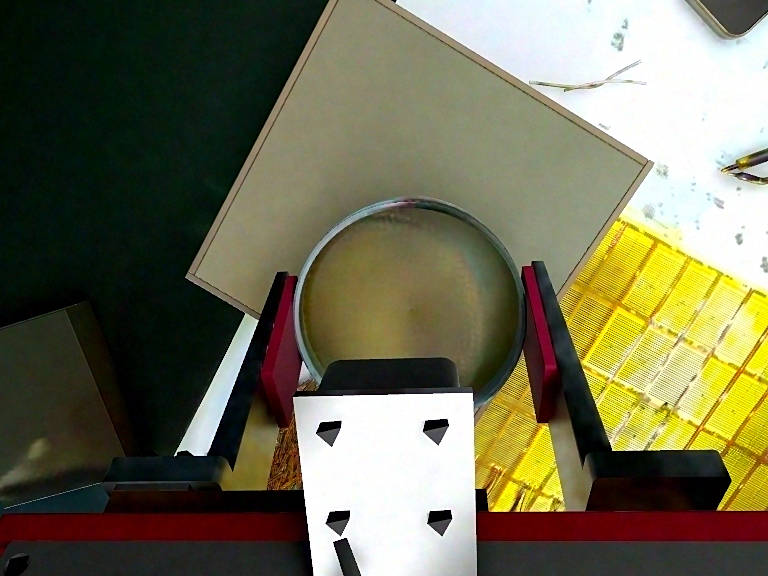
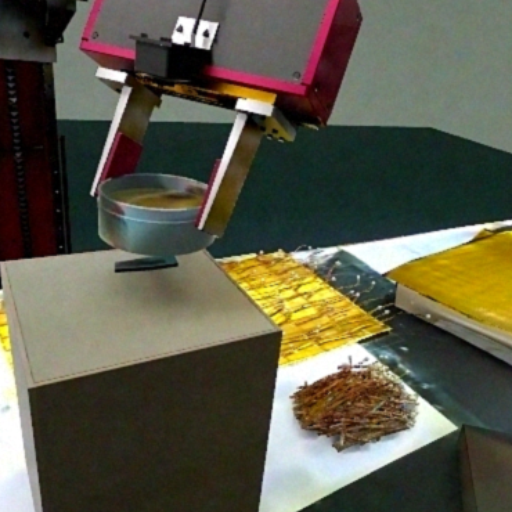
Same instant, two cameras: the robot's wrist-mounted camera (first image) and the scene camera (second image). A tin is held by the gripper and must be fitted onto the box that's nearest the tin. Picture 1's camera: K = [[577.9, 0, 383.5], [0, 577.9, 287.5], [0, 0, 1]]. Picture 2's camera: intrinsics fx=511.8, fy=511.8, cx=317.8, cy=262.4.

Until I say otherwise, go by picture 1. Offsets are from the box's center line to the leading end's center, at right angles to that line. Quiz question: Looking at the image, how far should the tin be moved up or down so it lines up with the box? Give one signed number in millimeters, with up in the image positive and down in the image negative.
+23.1 mm
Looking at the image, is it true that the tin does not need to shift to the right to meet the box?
Yes
